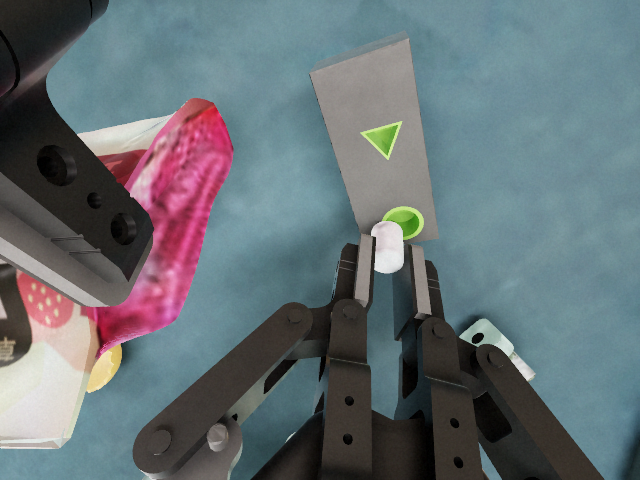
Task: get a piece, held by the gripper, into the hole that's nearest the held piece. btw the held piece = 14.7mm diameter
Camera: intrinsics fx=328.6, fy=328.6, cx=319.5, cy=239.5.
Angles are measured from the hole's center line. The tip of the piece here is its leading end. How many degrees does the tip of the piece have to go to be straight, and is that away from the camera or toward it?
4°, away from the camera
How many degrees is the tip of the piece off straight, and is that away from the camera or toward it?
4°, toward the camera
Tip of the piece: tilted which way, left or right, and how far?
2° to the right
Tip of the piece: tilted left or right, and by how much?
Right by 2°
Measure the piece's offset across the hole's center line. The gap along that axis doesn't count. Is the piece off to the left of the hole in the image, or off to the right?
It's off to the left.
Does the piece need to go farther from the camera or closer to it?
Closer to the camera, by 2 mm.
